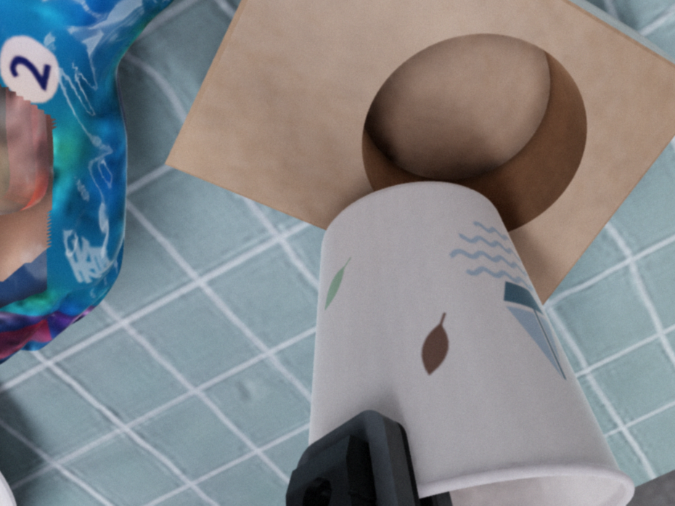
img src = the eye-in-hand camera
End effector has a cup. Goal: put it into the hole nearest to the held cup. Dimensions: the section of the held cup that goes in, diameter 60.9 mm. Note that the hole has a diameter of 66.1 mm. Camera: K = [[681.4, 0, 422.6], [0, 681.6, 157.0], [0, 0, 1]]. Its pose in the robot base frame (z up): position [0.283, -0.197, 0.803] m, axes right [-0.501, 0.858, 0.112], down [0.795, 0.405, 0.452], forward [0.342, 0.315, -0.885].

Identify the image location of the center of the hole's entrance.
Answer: (476, 144)
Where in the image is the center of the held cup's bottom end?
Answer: (411, 234)
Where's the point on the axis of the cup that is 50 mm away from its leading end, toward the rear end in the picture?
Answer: (444, 405)
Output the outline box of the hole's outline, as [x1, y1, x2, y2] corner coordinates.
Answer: [362, 33, 586, 239]
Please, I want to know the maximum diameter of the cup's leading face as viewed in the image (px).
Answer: 177 px
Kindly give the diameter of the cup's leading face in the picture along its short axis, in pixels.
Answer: 100 px
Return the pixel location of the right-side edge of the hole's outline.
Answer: (586, 113)
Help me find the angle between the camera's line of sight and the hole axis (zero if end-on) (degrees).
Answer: 28 deg
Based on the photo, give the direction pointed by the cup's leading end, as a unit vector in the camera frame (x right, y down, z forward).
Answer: [-0.17, -0.75, 0.65]
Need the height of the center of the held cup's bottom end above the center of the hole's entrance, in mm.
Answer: 12 mm
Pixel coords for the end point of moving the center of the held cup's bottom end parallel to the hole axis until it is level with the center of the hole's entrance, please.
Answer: (407, 213)
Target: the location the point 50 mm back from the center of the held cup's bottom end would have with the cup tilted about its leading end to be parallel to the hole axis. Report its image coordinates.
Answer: (432, 358)
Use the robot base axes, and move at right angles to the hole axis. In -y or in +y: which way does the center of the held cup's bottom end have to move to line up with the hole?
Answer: +y
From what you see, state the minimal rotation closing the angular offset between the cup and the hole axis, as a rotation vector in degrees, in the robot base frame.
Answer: [14, -17, 0]
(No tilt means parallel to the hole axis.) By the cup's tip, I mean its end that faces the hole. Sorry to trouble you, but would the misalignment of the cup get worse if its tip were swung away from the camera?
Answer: No
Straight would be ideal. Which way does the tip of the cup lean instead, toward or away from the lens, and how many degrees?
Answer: Toward the lens, 22°
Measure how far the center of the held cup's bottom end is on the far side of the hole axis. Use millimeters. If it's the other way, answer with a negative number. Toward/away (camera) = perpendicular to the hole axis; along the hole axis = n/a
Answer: 16
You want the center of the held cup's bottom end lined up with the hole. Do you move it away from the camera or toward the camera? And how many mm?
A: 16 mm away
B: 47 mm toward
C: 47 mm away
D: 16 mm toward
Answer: D
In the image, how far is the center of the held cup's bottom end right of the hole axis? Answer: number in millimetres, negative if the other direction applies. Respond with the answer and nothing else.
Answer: -25
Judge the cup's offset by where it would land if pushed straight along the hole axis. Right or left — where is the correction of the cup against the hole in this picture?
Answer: Right
